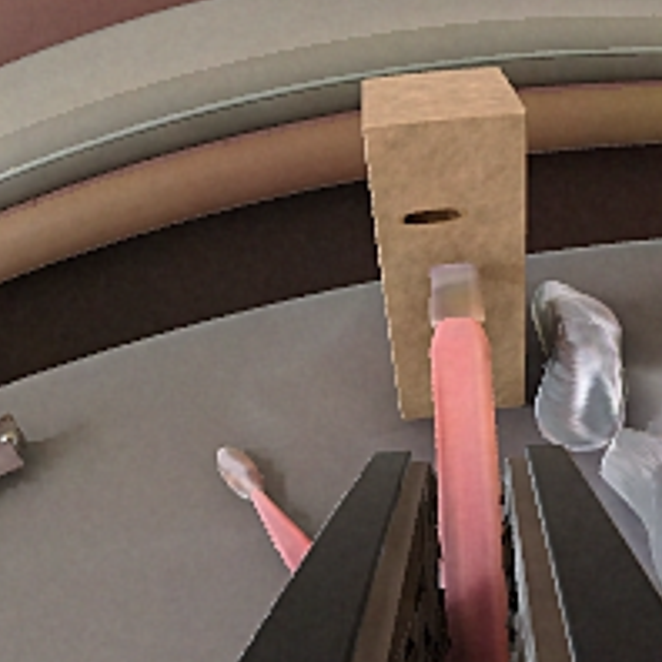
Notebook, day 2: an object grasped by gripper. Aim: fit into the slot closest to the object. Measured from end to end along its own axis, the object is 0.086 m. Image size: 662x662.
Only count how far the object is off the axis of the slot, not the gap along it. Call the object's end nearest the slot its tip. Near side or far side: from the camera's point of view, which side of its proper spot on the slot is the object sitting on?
Far side

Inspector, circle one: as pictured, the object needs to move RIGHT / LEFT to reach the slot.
Left

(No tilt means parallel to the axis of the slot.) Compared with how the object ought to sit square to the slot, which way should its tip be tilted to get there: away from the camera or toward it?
Away from the camera

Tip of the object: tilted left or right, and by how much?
Right by 6°
